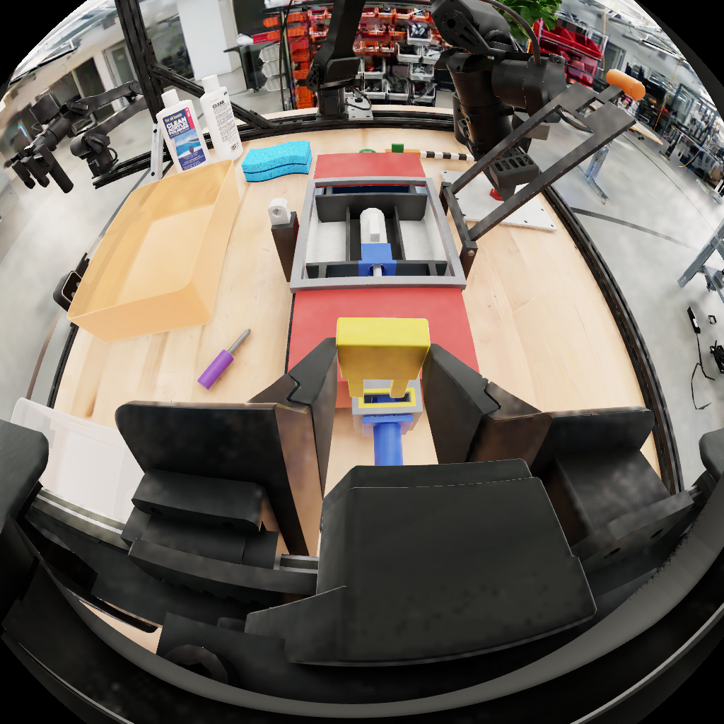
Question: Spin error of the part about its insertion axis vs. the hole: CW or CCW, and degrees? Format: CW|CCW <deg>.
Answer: CW 2

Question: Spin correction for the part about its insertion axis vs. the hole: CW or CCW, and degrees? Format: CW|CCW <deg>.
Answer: CCW 2

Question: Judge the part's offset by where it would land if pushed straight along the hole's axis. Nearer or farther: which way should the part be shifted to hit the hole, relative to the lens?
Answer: Farther

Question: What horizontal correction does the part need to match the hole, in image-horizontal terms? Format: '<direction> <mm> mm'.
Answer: right 5.7 mm
